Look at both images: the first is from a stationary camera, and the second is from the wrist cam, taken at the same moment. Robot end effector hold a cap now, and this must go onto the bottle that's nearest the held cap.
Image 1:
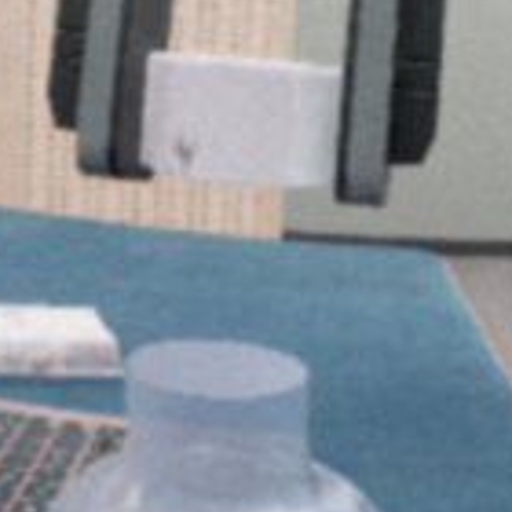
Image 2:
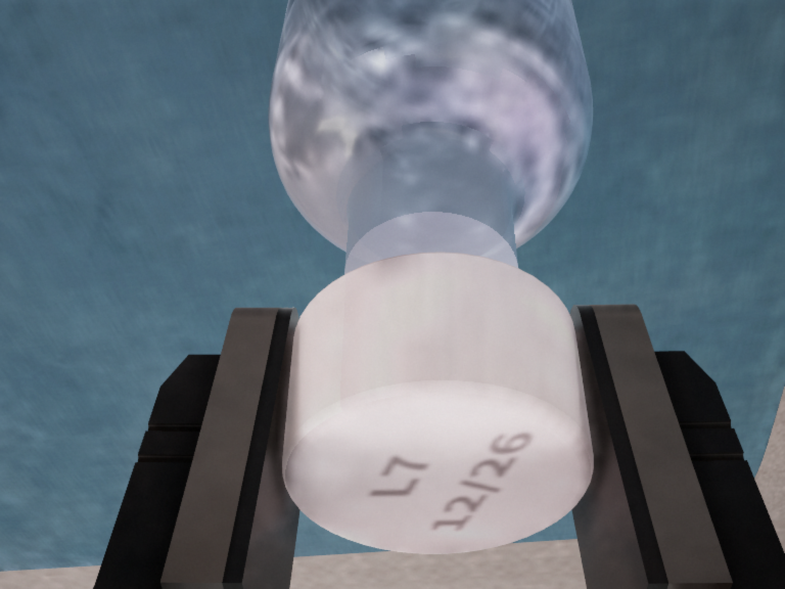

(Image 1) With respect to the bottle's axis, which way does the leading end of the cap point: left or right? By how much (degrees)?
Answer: 0°
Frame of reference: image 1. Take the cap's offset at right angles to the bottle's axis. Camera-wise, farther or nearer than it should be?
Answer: Farther
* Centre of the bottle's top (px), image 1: [217, 366]
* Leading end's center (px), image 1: [243, 170]
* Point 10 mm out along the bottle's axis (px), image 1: [218, 301]
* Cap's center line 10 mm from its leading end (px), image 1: [248, 107]
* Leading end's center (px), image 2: [433, 351]
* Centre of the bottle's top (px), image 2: [431, 278]
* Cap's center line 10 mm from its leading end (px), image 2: [436, 424]
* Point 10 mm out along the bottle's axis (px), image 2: [432, 328]
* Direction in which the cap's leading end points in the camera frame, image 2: [0.00, -0.73, 0.68]
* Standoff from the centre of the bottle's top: 27.3 mm
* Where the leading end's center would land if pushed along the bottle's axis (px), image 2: [429, 197]
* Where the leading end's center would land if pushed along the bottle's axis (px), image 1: [237, 337]
